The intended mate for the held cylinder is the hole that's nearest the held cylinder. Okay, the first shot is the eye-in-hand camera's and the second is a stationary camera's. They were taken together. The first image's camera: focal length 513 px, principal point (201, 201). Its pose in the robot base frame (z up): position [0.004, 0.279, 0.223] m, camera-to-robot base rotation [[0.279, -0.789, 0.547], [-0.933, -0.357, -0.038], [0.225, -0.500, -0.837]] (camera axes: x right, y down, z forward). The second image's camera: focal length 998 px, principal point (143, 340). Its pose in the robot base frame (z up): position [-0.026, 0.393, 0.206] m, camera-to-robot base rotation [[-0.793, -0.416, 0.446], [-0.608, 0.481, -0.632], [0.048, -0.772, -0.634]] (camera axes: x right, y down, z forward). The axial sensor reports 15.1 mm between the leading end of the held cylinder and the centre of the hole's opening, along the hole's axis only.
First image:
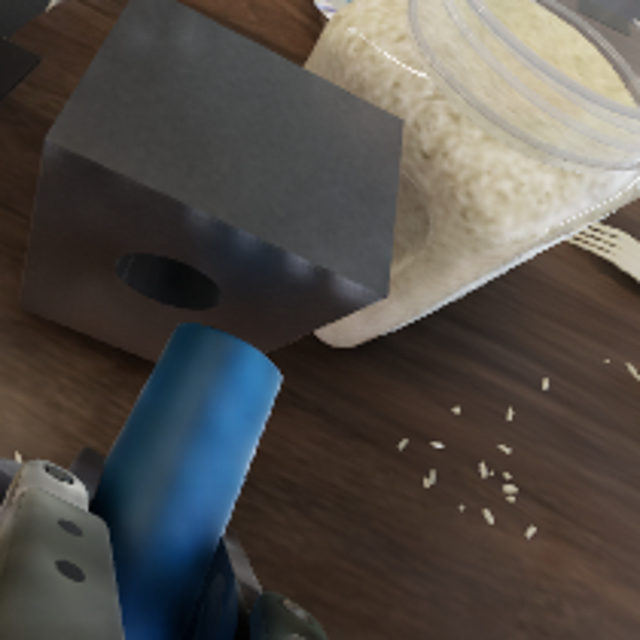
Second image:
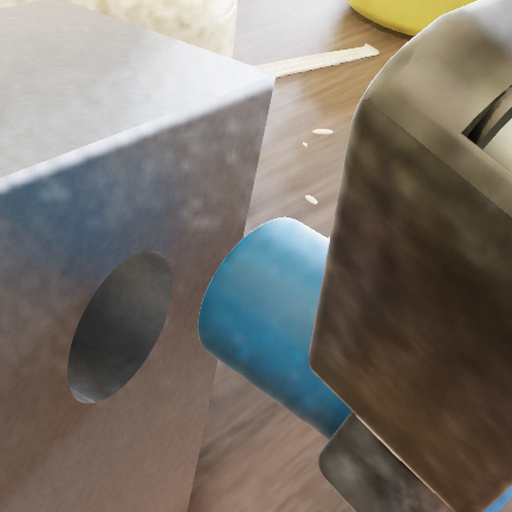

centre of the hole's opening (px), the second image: (122, 328)
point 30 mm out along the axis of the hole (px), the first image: (130, 387)
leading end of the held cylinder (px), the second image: (250, 285)

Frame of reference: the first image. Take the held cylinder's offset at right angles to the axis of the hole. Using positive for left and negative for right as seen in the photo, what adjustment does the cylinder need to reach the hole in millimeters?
+21 mm

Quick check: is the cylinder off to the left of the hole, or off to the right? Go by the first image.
It's off to the right.
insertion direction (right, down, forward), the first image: [0.28, -0.79, 0.55]
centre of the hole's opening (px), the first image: (167, 283)

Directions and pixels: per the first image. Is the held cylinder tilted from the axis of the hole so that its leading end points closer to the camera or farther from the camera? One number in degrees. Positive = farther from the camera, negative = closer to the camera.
-1

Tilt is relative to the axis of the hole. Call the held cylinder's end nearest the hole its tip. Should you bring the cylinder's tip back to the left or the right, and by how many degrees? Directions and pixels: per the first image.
The left, 10°

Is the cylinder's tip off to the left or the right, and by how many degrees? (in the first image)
The right, 10°

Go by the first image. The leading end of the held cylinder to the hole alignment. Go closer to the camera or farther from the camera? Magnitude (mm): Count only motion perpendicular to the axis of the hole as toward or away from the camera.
farther, 4 mm
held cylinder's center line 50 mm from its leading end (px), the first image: (130, 563)
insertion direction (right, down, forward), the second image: [-0.79, -0.42, 0.45]
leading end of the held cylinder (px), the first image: (227, 353)
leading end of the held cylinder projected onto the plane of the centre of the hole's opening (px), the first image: (241, 301)
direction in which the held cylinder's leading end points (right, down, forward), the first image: [0.44, -0.74, 0.51]
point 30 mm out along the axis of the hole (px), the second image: (254, 397)
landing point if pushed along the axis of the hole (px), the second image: (187, 256)
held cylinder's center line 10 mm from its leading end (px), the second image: (289, 311)
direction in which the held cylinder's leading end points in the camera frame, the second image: [-0.68, -0.52, 0.52]
